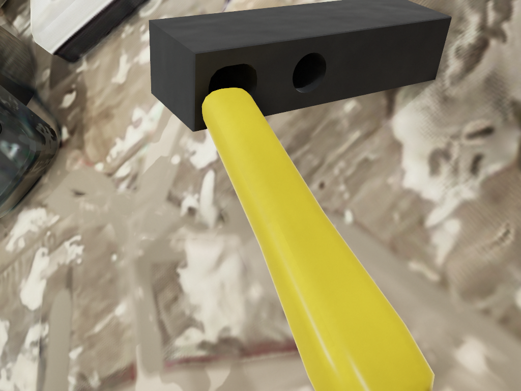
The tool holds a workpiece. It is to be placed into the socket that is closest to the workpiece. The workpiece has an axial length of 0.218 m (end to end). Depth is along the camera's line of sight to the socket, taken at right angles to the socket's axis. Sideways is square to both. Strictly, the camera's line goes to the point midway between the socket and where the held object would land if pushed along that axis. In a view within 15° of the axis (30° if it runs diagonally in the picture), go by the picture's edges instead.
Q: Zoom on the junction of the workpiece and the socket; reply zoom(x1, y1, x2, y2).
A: zoom(100, 10, 390, 300)
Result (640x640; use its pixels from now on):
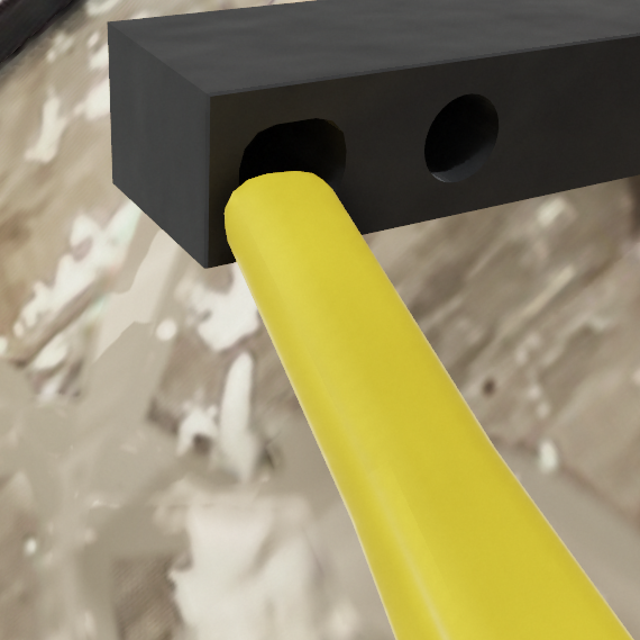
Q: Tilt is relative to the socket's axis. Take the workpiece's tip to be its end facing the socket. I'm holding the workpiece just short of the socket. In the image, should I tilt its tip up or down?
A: Down
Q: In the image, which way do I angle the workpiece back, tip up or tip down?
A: Tip down
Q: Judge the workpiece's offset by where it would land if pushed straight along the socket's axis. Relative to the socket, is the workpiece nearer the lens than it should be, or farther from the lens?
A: Nearer
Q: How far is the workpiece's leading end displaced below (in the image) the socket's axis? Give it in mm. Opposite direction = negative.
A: +5.2
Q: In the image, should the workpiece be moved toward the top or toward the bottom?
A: Top
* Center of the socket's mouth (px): [293, 169]
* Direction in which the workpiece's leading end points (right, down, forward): [-0.37, -0.74, 0.57]
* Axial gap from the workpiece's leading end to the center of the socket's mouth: 3.3 mm
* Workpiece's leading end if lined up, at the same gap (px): [306, 178]
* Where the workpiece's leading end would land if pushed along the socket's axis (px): [262, 194]
